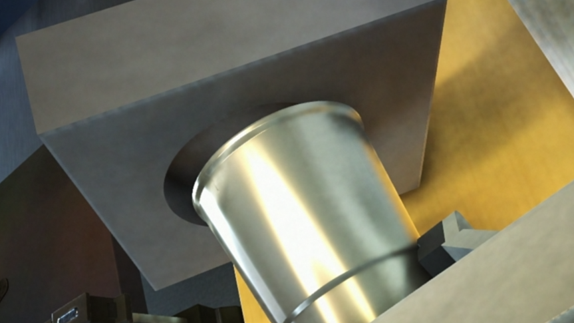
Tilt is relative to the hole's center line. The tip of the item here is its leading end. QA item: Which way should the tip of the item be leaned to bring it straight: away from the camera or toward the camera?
The tip should be leaned 6° away from the camera.

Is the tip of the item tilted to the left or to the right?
The tip is tilted to the left.

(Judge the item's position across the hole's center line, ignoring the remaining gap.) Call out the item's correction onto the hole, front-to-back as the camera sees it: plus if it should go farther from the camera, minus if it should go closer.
+12.2 mm

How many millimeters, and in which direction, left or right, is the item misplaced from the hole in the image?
8.3 mm, right

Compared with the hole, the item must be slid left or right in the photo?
Left

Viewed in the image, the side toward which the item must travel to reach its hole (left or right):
Left
